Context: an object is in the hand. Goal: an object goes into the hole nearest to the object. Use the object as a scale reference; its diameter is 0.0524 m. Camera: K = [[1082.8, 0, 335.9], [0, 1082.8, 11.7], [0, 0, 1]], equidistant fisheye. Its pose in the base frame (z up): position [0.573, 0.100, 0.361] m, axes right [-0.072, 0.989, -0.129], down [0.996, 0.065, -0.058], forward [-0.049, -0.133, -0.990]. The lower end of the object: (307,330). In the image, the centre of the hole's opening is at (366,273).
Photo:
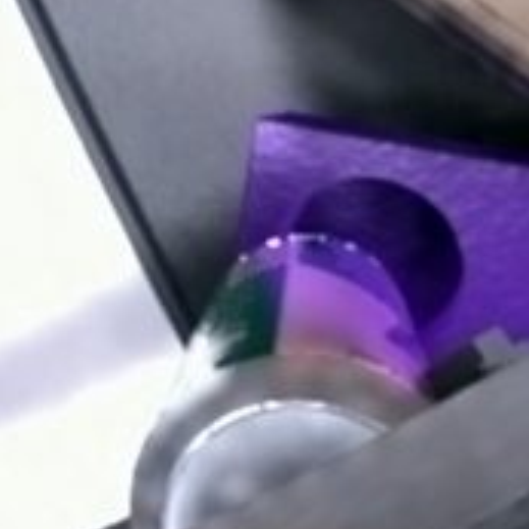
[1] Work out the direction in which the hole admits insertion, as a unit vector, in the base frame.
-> [0.00, 0.00, -1.00]

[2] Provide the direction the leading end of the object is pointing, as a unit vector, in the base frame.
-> [0.02, -0.15, -0.99]

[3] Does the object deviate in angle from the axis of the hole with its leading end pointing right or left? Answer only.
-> left

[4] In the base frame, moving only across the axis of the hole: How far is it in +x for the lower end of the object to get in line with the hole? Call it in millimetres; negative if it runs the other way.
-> -12

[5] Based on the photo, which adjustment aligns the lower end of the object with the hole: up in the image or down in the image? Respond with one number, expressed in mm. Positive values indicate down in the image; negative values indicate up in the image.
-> -11

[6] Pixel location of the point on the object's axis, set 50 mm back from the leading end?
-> (305,381)

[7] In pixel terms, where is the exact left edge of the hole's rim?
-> (269,270)

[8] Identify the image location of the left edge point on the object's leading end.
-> (209,329)

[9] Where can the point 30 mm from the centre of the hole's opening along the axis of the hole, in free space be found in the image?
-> (354,294)

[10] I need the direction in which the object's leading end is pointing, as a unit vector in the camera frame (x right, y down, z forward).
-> [-0.02, 0.07, 1.00]

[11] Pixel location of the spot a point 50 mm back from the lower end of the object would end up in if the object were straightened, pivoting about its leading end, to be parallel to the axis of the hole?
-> (272,382)

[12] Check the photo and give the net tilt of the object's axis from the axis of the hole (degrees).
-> 8 degrees
